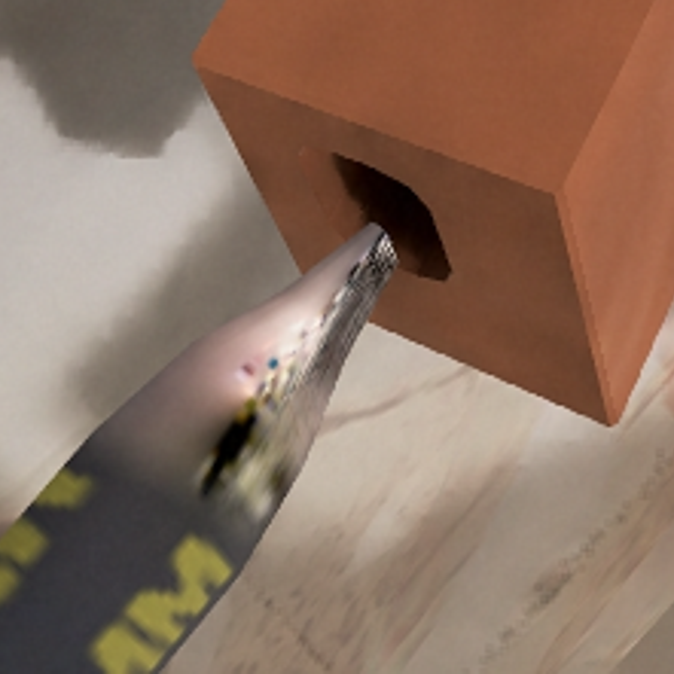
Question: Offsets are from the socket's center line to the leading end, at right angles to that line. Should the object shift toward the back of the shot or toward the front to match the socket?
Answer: Toward the back
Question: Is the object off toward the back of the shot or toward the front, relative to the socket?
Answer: Toward the front
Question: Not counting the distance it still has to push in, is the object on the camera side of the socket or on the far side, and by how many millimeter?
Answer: On the camera side, 8 mm.
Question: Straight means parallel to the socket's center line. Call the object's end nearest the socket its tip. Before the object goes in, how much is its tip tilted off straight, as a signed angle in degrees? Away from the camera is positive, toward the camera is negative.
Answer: -4.2°
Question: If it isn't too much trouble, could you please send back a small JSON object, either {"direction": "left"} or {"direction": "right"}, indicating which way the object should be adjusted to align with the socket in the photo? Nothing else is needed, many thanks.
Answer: {"direction": "left"}
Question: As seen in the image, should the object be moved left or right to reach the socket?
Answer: Left
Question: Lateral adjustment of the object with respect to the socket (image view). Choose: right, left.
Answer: Left
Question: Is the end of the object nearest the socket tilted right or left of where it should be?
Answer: right
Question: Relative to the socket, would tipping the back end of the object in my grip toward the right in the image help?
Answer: Yes
